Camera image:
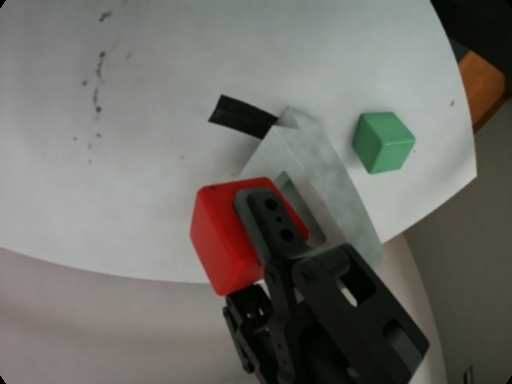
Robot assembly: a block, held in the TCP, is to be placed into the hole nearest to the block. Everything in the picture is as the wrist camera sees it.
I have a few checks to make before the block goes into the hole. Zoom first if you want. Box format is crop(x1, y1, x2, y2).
crop(200, 100, 400, 300)
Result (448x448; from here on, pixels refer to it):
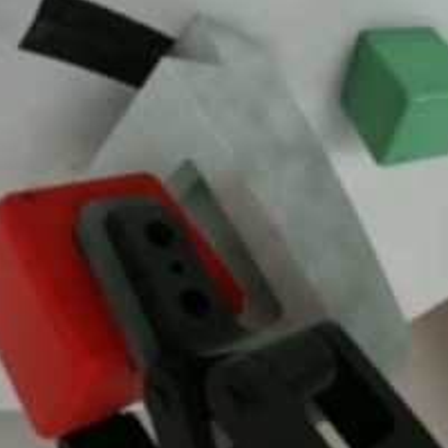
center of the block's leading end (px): (166, 283)
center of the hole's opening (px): (182, 278)
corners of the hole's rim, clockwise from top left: (188, 154), (286, 315), (174, 384), (106, 251)
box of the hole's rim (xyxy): [106, 154, 286, 384]
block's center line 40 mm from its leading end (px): (42, 322)
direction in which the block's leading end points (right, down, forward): [0.81, -0.16, 0.57]
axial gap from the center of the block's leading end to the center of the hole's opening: 7.0 mm
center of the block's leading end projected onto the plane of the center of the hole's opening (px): (183, 278)
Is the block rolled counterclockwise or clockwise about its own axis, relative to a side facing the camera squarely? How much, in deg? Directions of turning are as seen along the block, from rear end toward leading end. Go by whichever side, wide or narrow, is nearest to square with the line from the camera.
counterclockwise, 25 degrees
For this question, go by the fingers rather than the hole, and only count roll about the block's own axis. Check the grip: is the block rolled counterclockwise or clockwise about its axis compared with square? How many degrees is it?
counterclockwise, 7 degrees
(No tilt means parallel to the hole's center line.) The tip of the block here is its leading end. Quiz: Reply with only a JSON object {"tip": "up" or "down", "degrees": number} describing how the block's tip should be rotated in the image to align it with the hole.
{"tip": "down", "degrees": 2}
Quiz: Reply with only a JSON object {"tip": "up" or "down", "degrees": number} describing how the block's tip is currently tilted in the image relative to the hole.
{"tip": "up", "degrees": 2}
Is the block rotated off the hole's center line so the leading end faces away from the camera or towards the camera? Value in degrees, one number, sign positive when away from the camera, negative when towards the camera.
-5
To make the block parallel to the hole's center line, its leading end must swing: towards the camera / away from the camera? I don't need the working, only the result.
away
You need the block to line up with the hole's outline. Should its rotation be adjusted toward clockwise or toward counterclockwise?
It should be adjusted toward clockwise.
